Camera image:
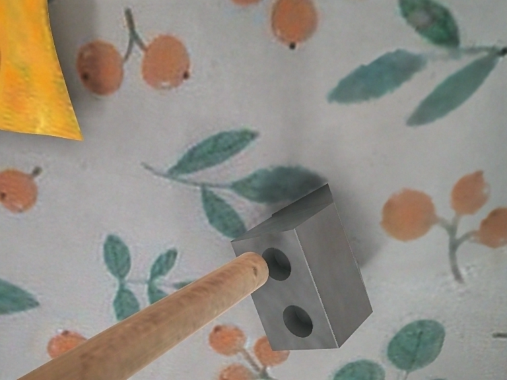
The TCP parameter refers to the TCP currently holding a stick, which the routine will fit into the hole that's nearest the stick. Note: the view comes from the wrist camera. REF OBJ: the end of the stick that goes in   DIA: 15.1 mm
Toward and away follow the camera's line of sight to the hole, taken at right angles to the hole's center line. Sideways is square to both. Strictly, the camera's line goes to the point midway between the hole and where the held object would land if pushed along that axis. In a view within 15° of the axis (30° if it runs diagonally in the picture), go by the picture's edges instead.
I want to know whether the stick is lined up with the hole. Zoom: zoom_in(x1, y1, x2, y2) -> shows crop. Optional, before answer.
zoom_in(160, 180, 320, 340)
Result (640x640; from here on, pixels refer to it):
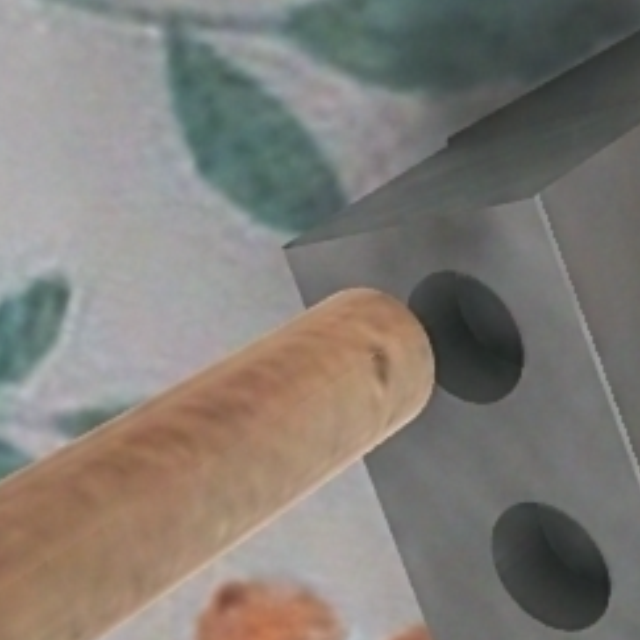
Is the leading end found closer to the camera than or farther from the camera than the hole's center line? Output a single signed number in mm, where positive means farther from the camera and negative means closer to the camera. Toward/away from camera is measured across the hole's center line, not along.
-4
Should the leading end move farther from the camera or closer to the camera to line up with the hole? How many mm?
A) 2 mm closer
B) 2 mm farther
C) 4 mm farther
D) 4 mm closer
C
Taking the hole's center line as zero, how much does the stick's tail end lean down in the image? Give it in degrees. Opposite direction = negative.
-1.0
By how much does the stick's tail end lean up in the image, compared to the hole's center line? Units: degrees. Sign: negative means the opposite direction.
1.0
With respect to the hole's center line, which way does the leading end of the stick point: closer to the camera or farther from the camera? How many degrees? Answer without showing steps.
12.8 degrees farther
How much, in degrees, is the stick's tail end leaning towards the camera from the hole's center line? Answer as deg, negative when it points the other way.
12.8
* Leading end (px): [373, 356]
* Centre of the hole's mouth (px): [463, 337]
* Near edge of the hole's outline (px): [508, 306]
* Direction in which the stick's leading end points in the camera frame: [0.44, -0.17, 0.88]
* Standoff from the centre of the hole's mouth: 18 mm
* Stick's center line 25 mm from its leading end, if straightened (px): [221, 462]
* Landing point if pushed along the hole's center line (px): [467, 290]
